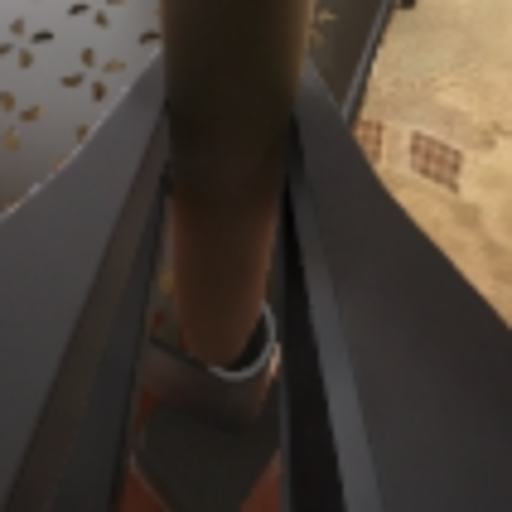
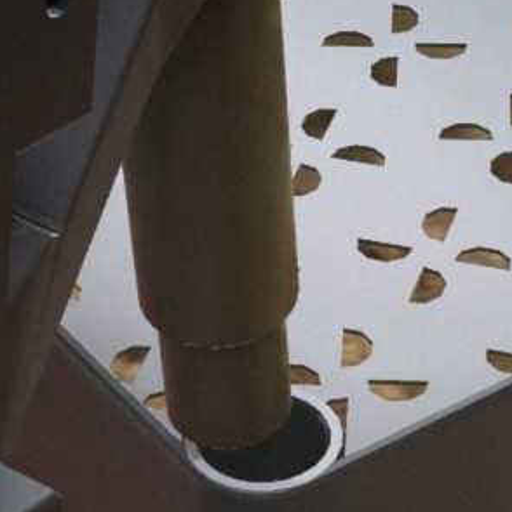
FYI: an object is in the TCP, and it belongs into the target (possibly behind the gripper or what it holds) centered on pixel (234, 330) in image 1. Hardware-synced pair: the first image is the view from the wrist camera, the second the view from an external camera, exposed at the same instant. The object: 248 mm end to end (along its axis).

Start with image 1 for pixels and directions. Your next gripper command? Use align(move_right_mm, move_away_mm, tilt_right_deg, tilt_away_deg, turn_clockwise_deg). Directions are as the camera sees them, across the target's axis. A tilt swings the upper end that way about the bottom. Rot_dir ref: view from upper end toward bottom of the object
align(3.8, 0.9, -1, 5, 0)
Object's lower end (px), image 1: (216, 328)
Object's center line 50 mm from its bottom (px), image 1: (222, 231)
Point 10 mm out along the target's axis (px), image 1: (235, 310)
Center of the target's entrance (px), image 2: (263, 436)
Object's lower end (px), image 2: (229, 407)
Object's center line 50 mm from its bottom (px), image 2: (195, 44)
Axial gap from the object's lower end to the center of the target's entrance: 3.2 mm
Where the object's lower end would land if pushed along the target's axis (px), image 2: (230, 429)
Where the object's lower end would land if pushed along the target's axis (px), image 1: (216, 334)
